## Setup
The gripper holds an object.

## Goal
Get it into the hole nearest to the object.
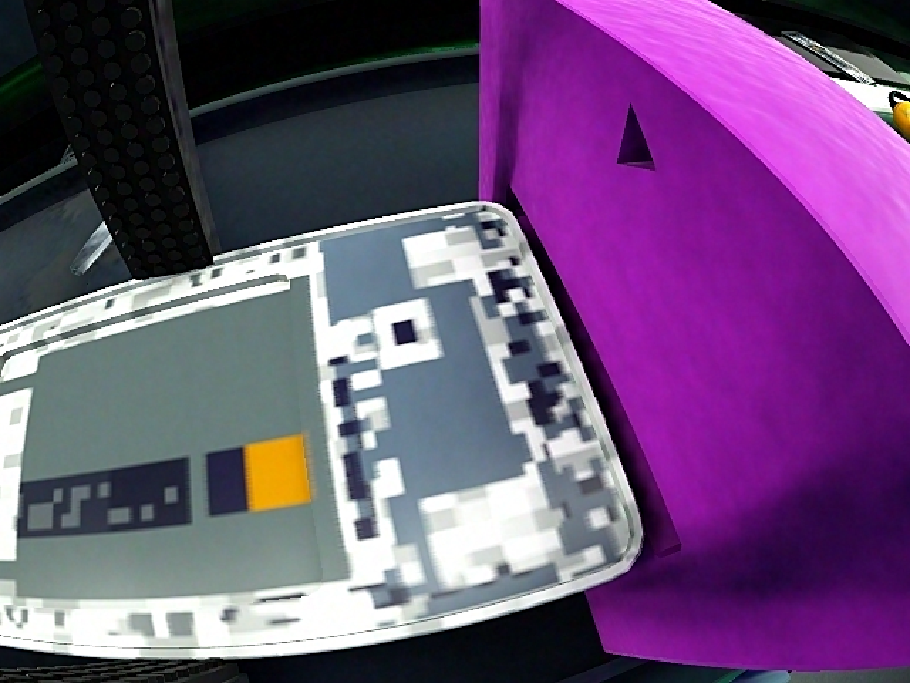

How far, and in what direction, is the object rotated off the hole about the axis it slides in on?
3 degrees clockwise
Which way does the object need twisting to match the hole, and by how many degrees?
Counterclockwise, 3°
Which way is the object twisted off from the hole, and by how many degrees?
Clockwise, 3°
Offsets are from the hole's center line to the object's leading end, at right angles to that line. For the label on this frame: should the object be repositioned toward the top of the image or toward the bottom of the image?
Top
